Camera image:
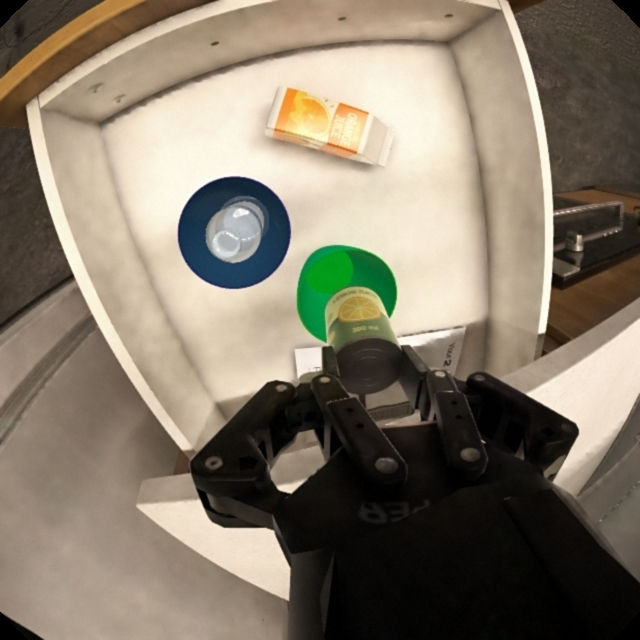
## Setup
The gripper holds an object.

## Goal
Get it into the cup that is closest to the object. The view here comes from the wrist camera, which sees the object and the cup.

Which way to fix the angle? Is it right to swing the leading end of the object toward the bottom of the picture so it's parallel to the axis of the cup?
Yes
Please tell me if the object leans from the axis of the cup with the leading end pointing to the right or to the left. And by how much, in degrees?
Right, 7°
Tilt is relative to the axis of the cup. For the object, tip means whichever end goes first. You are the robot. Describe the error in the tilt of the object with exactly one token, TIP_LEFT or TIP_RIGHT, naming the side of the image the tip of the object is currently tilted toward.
TIP_RIGHT
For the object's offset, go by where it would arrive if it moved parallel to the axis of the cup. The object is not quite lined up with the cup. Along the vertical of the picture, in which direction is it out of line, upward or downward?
Downward
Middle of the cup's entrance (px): (349, 300)
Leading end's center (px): (354, 311)
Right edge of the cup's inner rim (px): (395, 297)
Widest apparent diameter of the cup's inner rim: 100 px
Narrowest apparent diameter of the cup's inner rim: 90 px
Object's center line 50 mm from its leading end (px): (364, 355)
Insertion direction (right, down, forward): [-0.15, -0.42, 0.89]
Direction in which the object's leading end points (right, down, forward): [-0.03, -0.54, 0.84]
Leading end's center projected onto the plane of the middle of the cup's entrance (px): (351, 306)
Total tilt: 10°
